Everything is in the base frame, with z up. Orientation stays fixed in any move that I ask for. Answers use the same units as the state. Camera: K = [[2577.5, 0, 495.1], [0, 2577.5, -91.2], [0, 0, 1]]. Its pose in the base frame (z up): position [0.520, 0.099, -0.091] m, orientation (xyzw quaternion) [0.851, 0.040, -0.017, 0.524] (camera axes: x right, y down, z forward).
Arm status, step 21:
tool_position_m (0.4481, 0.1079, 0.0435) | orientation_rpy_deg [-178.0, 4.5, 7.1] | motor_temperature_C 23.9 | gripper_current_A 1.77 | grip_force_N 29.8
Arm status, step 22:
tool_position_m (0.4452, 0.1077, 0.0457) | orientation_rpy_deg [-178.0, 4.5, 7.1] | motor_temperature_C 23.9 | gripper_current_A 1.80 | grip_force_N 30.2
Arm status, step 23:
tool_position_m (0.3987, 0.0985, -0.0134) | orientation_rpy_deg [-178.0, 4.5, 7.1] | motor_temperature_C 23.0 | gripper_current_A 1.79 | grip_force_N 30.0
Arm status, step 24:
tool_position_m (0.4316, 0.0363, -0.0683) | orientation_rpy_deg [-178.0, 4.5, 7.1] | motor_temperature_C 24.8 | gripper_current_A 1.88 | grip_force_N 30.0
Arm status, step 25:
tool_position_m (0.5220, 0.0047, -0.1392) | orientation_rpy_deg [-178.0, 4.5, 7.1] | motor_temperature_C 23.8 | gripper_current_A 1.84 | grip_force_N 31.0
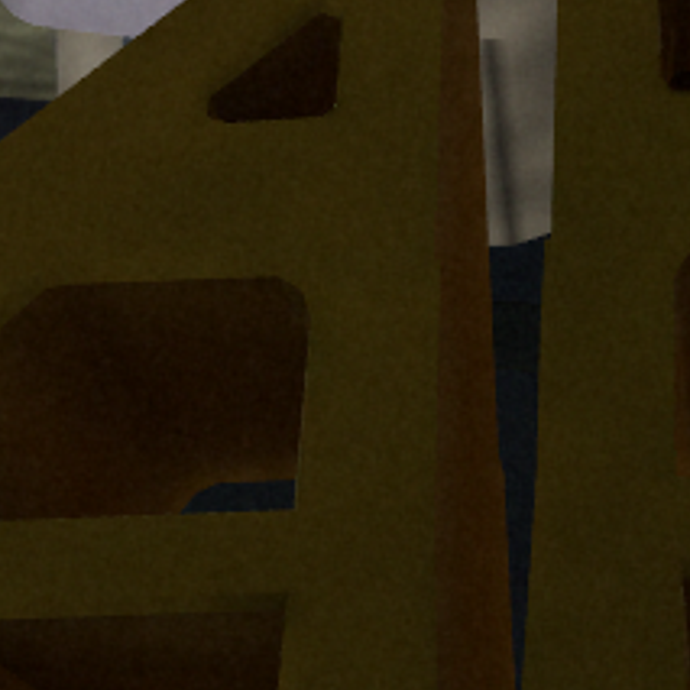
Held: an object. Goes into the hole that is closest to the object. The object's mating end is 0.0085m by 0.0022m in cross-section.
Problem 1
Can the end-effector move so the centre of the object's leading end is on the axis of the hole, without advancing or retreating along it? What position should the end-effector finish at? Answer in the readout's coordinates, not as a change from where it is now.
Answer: (0.5227, 0.0047, -0.1385)
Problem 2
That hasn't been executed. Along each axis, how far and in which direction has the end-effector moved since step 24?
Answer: (0.0904, -0.0316, -0.0709)
